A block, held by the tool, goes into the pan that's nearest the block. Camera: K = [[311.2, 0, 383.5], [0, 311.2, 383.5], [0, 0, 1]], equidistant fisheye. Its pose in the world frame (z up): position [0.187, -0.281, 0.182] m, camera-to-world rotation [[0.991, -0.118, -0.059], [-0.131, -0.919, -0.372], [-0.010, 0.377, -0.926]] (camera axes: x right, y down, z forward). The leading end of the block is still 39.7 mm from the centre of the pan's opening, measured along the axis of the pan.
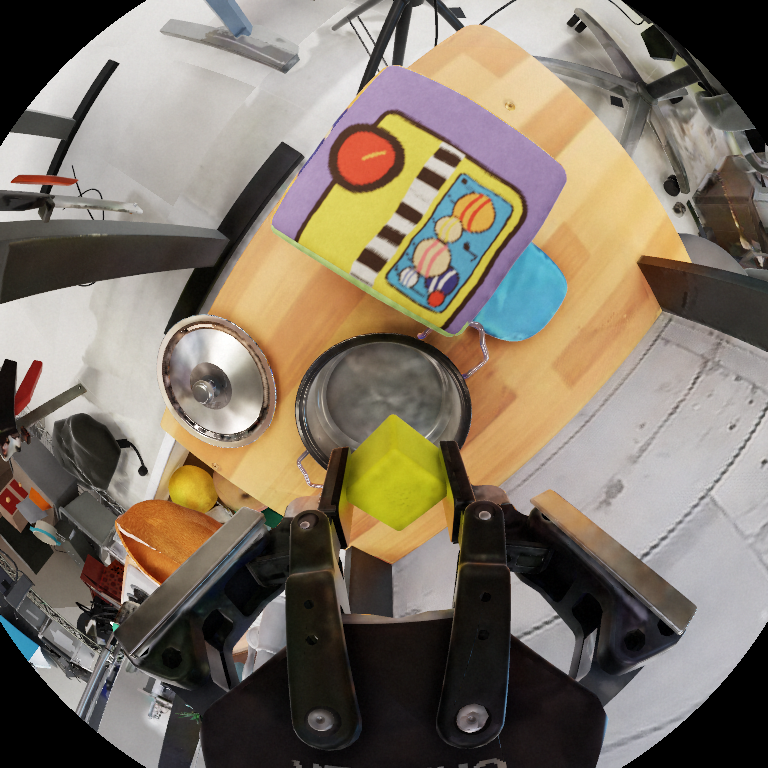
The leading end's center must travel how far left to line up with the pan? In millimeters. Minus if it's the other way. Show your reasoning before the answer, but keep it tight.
Leading end at [395, 452], pan at [382, 421]
Gap along the axis ≈ 39.7 mm
Pushed straight in, it lands at [393, 411]
Its miss has a component of 11.0 px right
Scale that way ≈ 1.82 px/mm
Offset = 11.0 / 1.82 = 6.0 mm
=> 6.0
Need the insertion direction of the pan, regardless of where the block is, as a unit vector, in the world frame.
[0.00, 0.00, -1.00]
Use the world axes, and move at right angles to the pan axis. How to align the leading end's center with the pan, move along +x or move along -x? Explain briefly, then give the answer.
Move right ≈ -6.0 mm, along [0.99, -0.12, 0.00]
Move farther from the camera ≈ 6.5 mm, along [-0.12, -0.99, 0.00]
x: -6.0 × 0.99 + 6.5 × -0.12 = -6.7 mm
=> -x
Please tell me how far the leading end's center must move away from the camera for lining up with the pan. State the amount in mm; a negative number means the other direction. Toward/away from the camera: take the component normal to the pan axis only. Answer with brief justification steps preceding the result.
Leading end at [395, 452], pan at [382, 421]
Gap along the axis ≈ 39.7 mm
Pushed straight in, it lands at [393, 411]
Its miss has a component of 10.4 px closer to the camera
Scale that way ≈ 1.6 px/mm
Offset = 10.4 / 1.6 = 6.5 mm
=> 6.5
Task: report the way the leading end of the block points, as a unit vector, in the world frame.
[0.00, -0.02, -1.00]
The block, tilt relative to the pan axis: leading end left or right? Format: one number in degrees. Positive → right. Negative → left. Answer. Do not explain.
0
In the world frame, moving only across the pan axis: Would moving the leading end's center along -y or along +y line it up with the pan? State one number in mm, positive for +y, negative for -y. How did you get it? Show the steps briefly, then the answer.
Move right ≈ -6.0 mm, along [0.99, -0.12, 0.00]
Move farther from the camera ≈ 6.5 mm, along [-0.12, -0.99, 0.00]
y: -6.0 × -0.12 + 6.5 × -0.99 = -5.7 mm
=> -5.7
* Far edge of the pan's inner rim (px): [383, 487]
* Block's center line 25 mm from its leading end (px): [396, 489]
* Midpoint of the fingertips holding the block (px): [395, 458]
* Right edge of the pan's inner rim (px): [468, 420]
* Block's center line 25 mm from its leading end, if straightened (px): [396, 491]
